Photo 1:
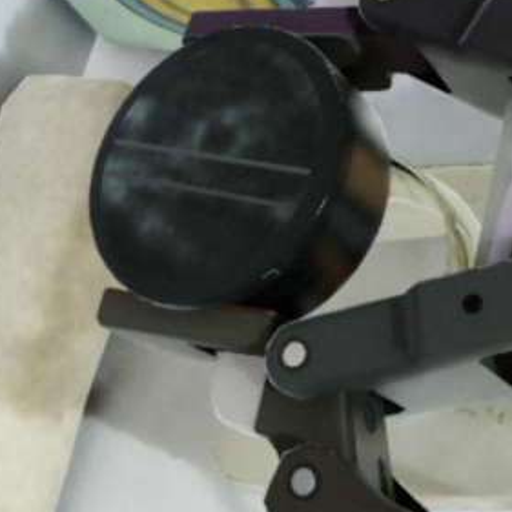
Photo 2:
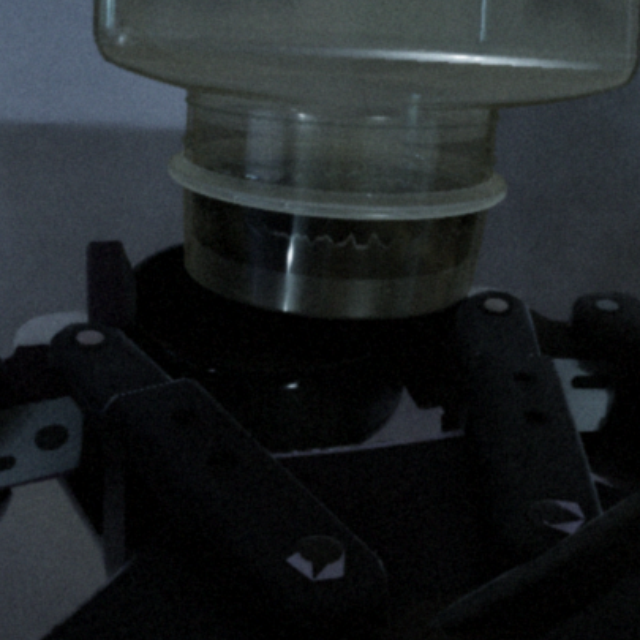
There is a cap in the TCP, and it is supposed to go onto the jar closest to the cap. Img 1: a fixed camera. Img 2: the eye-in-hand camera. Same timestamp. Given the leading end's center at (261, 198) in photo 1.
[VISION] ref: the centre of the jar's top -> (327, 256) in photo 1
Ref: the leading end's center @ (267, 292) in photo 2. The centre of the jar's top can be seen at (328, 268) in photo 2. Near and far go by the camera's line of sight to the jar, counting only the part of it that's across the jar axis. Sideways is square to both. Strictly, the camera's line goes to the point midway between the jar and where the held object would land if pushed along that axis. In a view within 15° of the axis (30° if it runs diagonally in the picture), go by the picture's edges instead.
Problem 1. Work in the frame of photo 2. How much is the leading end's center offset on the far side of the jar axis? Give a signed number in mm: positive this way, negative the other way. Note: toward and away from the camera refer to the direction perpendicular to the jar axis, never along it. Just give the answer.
10.3
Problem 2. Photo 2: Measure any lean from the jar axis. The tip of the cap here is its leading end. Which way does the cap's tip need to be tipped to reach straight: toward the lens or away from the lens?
Away from the lens, by 9°.
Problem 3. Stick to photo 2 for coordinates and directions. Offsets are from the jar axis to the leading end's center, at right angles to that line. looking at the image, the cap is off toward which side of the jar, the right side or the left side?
the left side
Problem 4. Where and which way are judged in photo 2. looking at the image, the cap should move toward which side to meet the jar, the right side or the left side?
the right side
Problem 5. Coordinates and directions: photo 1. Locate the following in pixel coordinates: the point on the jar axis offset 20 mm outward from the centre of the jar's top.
(290, 214)
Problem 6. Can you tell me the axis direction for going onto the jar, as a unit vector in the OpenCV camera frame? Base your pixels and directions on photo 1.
[0.40, 0.43, 0.81]
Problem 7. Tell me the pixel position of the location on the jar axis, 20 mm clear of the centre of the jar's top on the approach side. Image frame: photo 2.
(315, 376)
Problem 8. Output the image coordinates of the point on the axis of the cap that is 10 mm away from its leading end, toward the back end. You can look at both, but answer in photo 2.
(263, 338)
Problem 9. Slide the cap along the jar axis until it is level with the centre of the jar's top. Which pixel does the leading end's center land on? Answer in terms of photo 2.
(271, 247)
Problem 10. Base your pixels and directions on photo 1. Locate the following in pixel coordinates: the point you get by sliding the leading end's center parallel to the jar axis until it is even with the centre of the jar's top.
(277, 216)
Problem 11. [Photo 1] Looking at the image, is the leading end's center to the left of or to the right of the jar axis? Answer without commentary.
Left
